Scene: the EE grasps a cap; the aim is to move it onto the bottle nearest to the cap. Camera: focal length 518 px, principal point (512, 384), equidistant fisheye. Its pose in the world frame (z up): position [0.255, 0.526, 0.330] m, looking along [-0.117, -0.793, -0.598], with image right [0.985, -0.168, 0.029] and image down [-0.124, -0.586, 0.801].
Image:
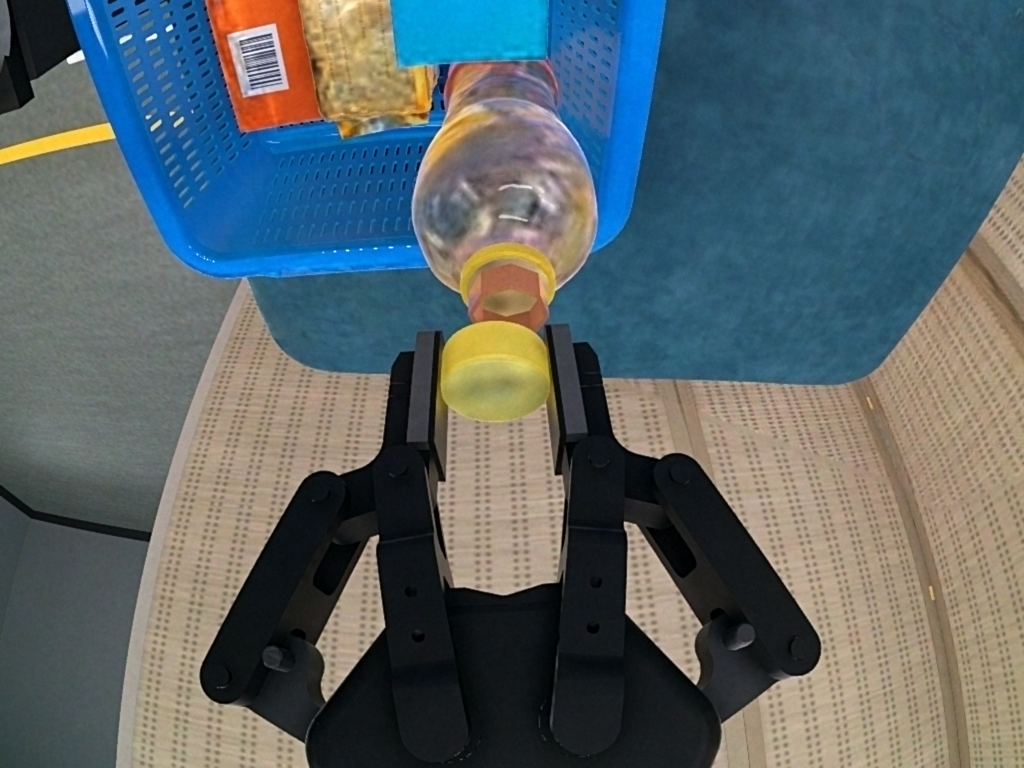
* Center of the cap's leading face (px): (494, 354)
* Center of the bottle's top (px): (509, 315)
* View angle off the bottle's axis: 46°
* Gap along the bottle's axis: 15 mm
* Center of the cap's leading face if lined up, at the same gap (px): (510, 352)
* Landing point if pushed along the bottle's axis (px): (494, 317)
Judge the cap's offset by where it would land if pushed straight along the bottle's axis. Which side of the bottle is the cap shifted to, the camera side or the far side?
The far side, 1 mm.
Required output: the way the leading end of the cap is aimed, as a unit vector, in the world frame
[0.00, 0.00, -1.00]
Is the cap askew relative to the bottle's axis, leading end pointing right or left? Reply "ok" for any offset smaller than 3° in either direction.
ok
